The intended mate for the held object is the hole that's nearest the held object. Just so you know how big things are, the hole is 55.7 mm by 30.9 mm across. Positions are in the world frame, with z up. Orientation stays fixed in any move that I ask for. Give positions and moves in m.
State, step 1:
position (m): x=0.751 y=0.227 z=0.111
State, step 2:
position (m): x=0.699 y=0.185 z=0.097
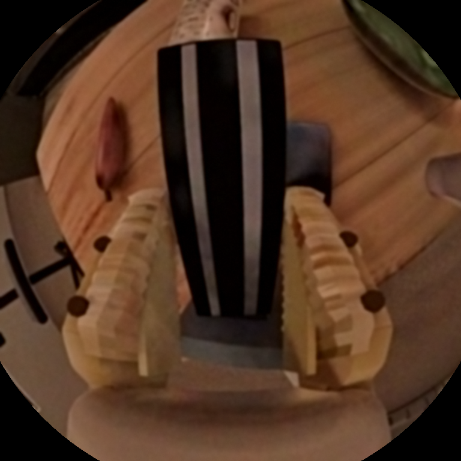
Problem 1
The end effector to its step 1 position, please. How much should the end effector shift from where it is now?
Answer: x=0.052 y=0.042 z=0.014
